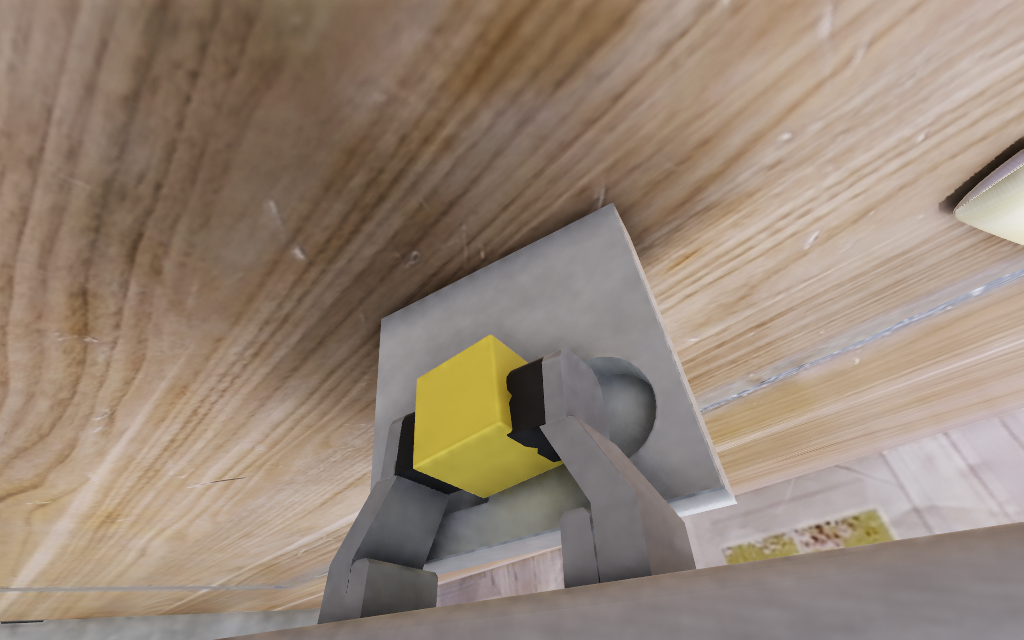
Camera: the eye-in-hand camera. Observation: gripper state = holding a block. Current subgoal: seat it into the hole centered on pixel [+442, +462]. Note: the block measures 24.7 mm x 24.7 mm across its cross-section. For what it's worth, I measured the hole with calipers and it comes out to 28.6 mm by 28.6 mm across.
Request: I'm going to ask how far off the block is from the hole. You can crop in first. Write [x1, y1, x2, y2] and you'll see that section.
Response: [270, 100, 810, 640]
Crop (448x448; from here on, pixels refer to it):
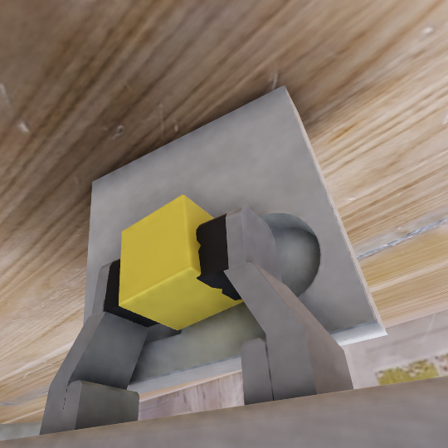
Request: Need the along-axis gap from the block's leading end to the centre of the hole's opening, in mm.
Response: 3 mm
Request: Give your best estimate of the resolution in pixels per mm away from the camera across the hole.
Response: 2.2
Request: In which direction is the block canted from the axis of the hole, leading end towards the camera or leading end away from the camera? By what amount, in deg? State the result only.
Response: Towards, 9.0°
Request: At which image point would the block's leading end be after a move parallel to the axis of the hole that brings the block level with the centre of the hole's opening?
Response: (209, 281)
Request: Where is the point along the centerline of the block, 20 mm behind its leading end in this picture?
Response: (162, 254)
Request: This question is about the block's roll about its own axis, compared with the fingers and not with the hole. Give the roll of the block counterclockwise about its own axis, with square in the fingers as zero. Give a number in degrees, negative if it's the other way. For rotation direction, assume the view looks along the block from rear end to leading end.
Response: +7.0
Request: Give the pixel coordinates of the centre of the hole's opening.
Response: (142, 300)
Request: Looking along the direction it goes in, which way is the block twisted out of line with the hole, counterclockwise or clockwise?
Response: It's twisted 3.7° counterclockwise out of line.
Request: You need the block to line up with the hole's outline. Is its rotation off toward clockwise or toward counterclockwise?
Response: It's off toward counterclockwise.
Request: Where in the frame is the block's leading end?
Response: (205, 279)
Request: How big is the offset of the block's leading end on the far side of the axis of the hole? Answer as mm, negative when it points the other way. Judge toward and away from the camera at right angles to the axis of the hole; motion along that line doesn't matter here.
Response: -22
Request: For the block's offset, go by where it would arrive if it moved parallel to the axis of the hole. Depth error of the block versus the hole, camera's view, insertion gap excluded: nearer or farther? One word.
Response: nearer
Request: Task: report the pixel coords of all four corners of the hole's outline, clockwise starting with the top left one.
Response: (111, 273), (174, 249), (181, 333), (109, 354)
